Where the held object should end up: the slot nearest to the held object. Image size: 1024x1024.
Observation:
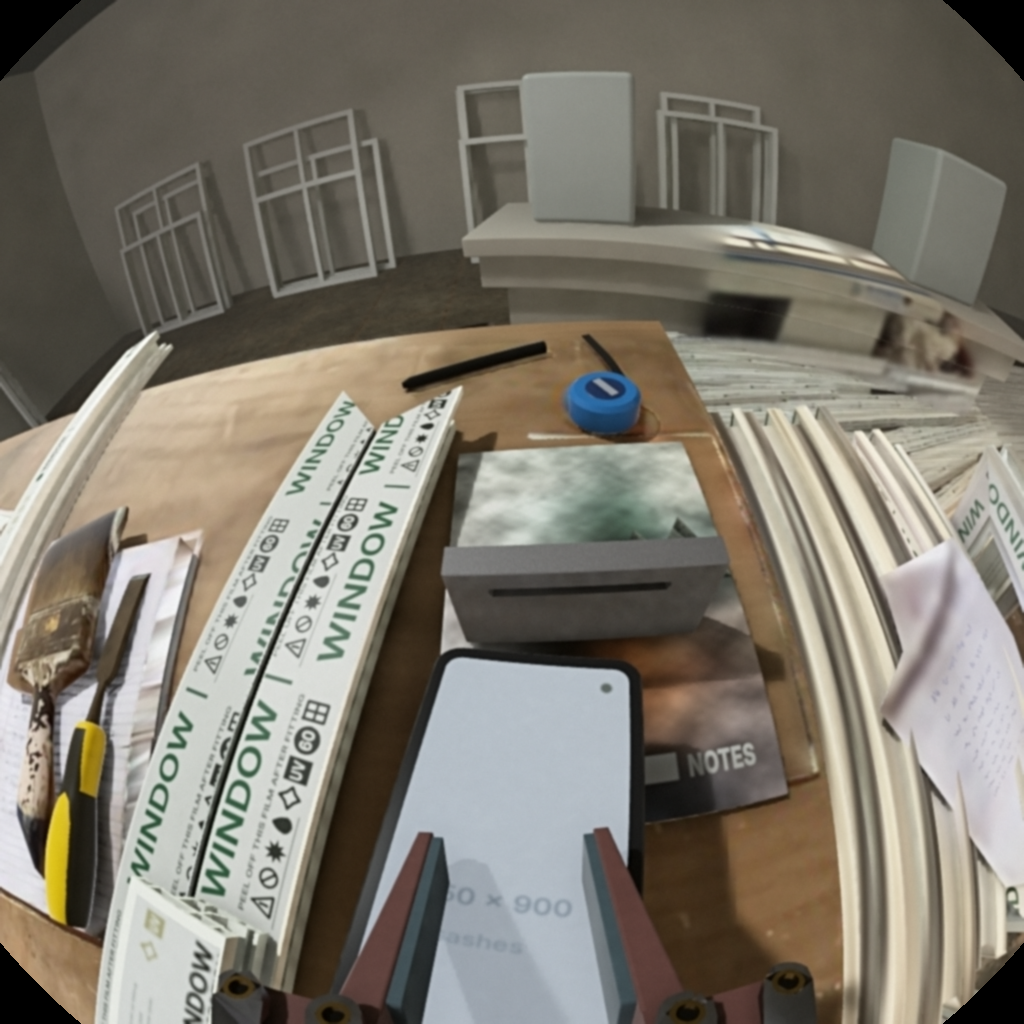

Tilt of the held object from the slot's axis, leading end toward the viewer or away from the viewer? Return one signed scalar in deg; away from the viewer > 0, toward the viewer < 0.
16
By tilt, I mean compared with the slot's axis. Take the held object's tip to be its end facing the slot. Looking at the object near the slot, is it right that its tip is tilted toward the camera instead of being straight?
No
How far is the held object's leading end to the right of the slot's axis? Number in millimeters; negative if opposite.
-19.2
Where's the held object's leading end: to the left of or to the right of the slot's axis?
Left
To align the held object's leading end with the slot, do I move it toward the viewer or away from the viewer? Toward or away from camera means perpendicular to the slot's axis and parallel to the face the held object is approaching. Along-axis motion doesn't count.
Away
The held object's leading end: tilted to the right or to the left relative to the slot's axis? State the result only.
Right
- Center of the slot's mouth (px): (581, 590)
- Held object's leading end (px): (539, 657)
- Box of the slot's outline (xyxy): [487, 581, 672, 597]
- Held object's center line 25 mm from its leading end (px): (532, 707)
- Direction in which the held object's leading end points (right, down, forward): [0.15, -0.55, 0.82]
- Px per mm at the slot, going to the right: 2.2
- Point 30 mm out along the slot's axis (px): (585, 650)
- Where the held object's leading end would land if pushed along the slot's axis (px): (538, 589)
